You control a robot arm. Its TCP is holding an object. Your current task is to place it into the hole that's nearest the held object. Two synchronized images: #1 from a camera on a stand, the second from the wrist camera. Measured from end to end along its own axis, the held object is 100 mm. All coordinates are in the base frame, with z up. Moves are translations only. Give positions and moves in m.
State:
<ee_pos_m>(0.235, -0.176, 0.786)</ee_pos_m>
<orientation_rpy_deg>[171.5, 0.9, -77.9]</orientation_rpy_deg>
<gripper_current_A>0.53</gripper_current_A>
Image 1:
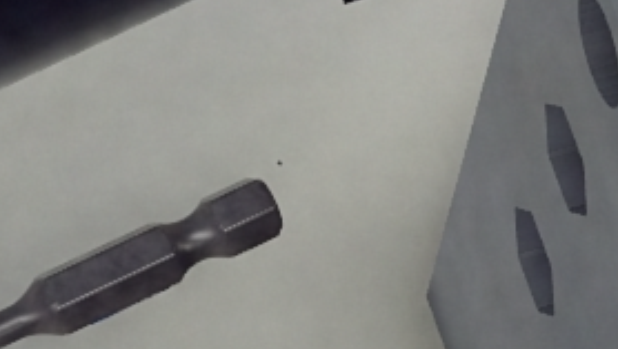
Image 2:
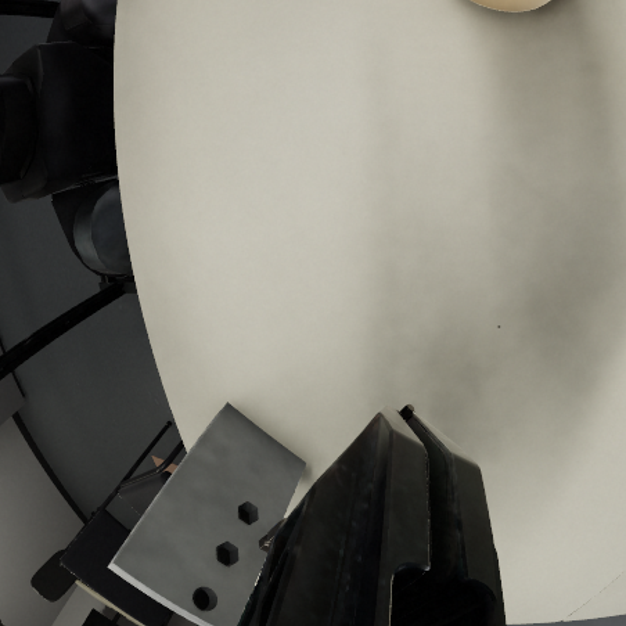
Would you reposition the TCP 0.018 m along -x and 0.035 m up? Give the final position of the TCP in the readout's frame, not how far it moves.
(0.217, -0.176, 0.821)
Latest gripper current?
0.53 A
